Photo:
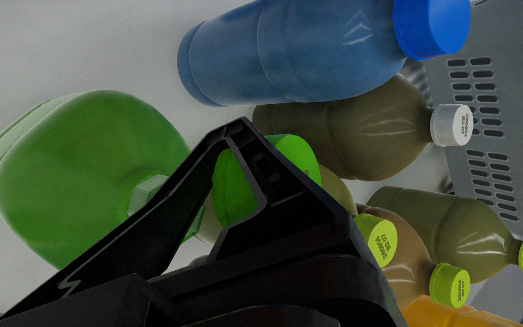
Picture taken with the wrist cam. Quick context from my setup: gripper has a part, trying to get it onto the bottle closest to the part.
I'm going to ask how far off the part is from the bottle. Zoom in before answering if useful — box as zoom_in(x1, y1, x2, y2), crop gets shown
zoom_in(110, 60, 340, 290)
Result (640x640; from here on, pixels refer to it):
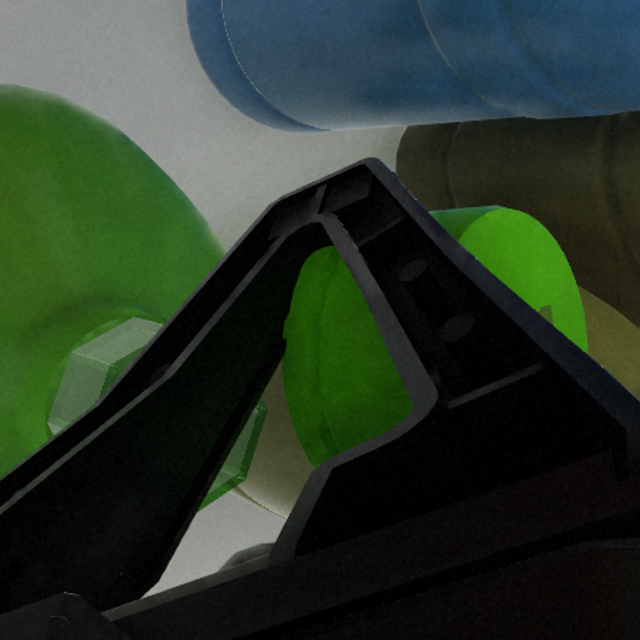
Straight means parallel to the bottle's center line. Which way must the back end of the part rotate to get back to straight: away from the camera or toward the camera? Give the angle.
Toward the camera, 13°
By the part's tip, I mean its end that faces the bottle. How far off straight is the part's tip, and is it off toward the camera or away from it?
13°, toward the camera
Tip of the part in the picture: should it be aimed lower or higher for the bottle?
higher
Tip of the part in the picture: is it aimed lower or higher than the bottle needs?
lower
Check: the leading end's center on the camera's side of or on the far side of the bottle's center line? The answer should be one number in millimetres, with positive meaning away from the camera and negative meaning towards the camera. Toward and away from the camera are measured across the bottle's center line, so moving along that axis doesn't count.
3.6
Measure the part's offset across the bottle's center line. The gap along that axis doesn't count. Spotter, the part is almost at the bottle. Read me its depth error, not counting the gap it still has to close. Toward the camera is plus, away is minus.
-3.6 mm
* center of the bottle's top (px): (180, 424)
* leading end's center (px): (383, 356)
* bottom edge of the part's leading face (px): (363, 503)
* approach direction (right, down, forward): [-0.60, -0.08, 0.80]
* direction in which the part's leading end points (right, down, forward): [-0.80, 0.06, 0.60]
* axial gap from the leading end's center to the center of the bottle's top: 34.4 mm
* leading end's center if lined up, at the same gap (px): (318, 479)
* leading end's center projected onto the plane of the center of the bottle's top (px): (238, 325)
